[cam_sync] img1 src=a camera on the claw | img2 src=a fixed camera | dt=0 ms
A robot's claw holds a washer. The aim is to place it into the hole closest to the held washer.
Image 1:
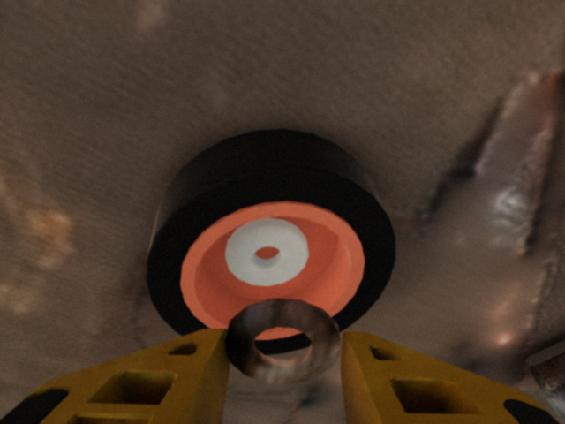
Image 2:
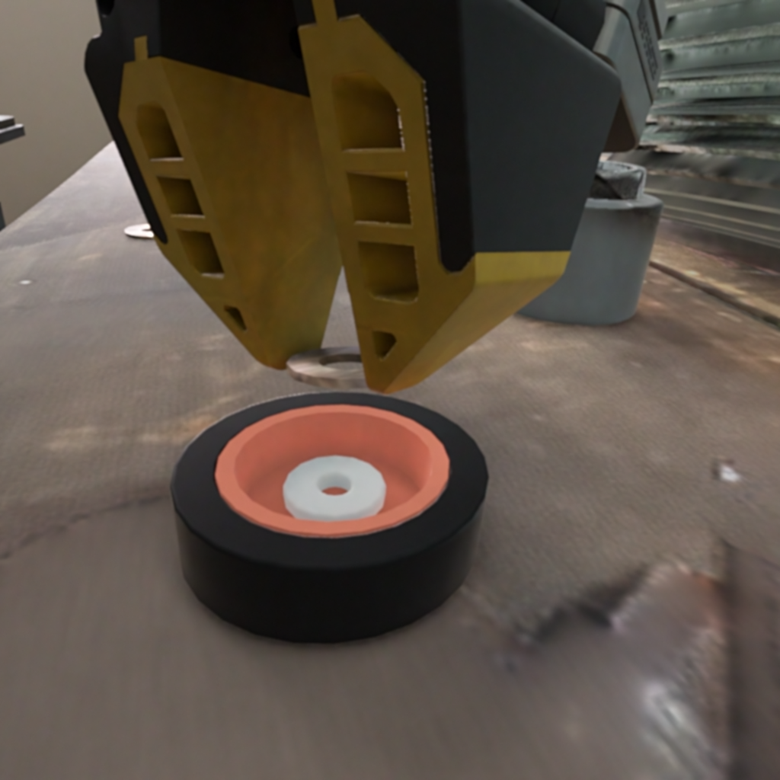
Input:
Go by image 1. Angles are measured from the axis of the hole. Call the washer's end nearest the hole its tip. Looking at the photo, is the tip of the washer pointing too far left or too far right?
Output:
It's pointing too far right.
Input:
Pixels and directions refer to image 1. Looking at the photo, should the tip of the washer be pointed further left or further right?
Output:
It should be pointed further left.
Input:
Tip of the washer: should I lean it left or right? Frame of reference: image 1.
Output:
Left.
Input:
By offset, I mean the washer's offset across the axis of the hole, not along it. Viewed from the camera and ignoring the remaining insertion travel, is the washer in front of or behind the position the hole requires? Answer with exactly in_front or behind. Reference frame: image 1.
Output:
in_front
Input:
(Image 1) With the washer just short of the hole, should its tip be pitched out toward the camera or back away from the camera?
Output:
Out toward the camera
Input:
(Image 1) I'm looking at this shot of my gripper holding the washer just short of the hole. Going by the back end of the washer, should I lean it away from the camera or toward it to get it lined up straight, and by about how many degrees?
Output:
Away from the camera, 7°
